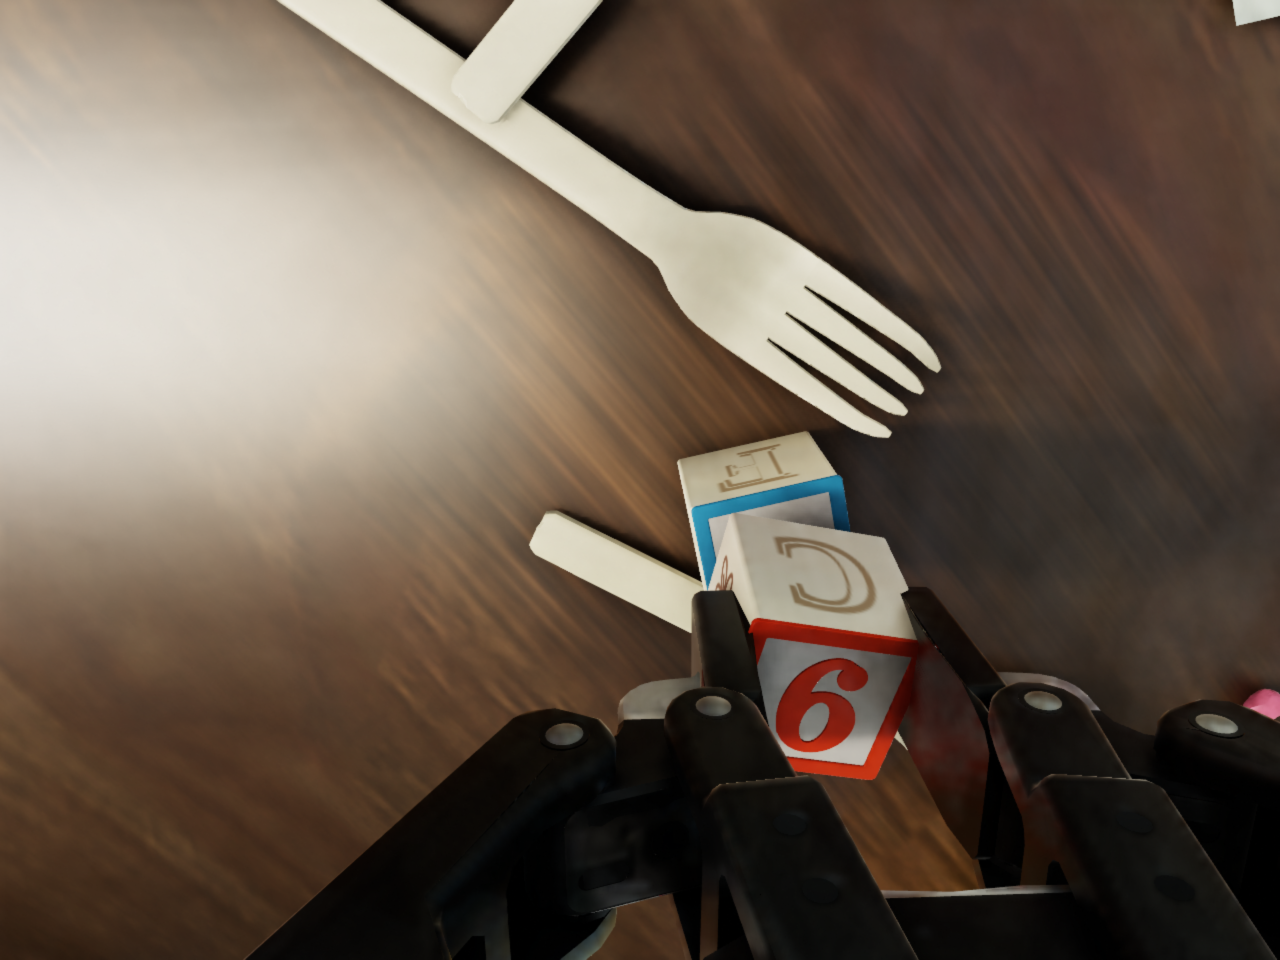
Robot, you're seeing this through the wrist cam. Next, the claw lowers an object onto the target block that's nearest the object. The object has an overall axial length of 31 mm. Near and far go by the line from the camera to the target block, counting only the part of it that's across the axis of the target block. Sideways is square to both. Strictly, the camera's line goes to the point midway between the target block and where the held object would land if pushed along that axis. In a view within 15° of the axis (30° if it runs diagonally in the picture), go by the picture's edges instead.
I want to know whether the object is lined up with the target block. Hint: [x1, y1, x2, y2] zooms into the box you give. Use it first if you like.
[590, 350, 960, 720]
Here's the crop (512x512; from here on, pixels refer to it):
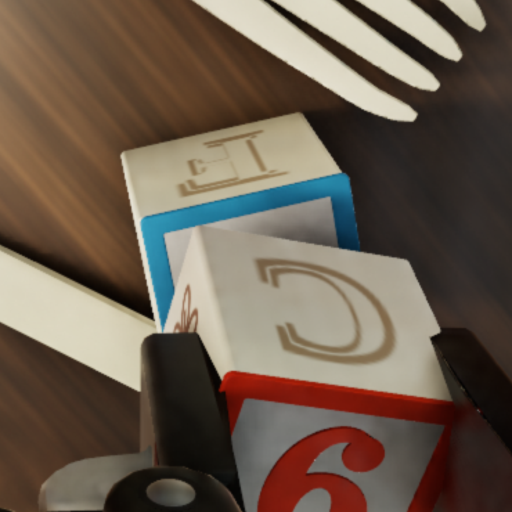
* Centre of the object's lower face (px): (271, 332)
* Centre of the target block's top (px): (259, 291)
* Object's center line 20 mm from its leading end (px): (295, 431)
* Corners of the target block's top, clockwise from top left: (132, 220), (348, 172), (381, 360), (174, 405)
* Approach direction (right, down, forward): [-0.02, -0.31, 0.95]
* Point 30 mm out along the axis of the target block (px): (298, 391)
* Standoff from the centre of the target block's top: 7.6 mm
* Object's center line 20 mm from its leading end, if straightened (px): (298, 402)
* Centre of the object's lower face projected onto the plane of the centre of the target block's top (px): (262, 309)
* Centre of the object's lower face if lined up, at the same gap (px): (268, 314)
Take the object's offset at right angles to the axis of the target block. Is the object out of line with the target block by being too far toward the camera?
No
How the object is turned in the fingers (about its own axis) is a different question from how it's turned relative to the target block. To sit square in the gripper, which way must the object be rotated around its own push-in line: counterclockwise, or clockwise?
It must be rotated counterclockwise, by 11 degrees.
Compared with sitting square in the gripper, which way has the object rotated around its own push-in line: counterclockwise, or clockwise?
It has rotated clockwise, by 11 degrees.
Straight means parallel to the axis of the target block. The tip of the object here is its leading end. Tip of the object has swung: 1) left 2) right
2
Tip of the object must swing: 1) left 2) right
1
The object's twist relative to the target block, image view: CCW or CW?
CW
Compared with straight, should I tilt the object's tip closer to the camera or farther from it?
Farther from the camera.
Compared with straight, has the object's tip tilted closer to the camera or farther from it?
Closer to the camera.
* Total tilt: 12°
